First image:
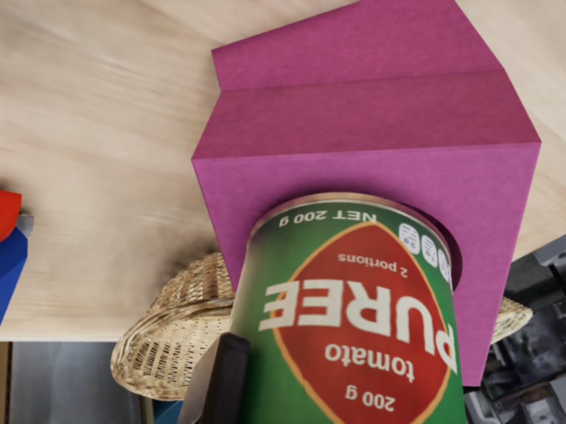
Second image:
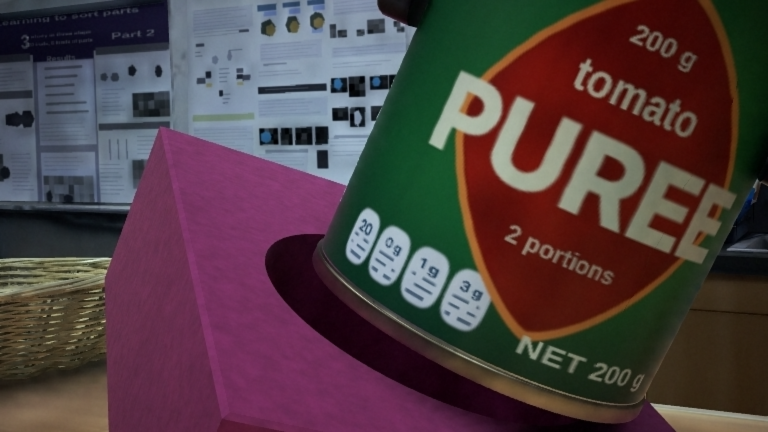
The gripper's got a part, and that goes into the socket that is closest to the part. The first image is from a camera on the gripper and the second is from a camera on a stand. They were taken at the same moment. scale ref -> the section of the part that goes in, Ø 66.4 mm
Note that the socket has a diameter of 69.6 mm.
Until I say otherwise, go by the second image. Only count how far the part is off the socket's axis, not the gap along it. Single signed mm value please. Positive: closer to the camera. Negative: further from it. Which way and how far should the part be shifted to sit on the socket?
-6
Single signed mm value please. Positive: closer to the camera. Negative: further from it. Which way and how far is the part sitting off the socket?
6
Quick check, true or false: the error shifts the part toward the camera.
True
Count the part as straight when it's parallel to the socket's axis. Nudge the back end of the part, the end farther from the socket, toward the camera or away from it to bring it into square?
Toward the camera
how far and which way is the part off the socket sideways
8 mm right
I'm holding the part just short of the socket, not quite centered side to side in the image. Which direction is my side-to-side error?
Rightward.
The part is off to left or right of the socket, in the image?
Right
